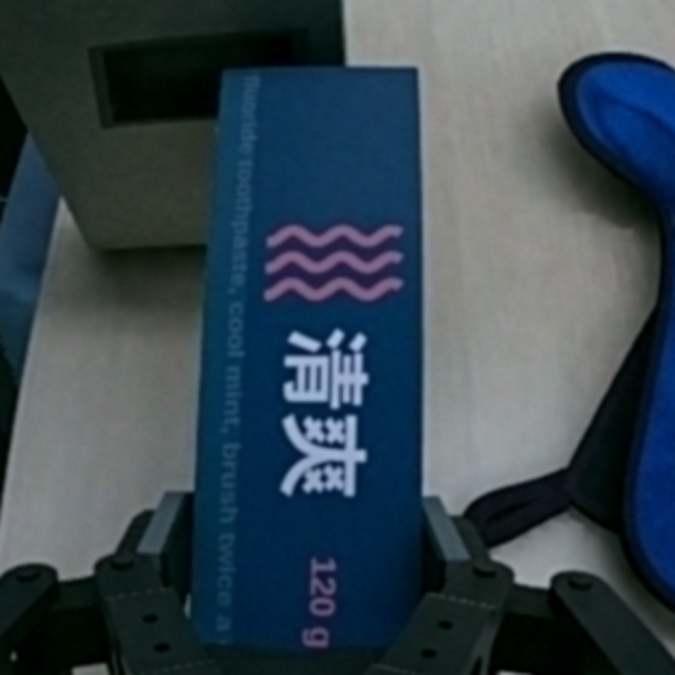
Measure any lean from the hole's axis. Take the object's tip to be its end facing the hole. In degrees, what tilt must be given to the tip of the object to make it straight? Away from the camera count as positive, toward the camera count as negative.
+14°

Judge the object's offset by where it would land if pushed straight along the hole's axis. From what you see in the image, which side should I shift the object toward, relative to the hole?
The left

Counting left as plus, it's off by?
-34 mm

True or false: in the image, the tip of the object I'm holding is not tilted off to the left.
False
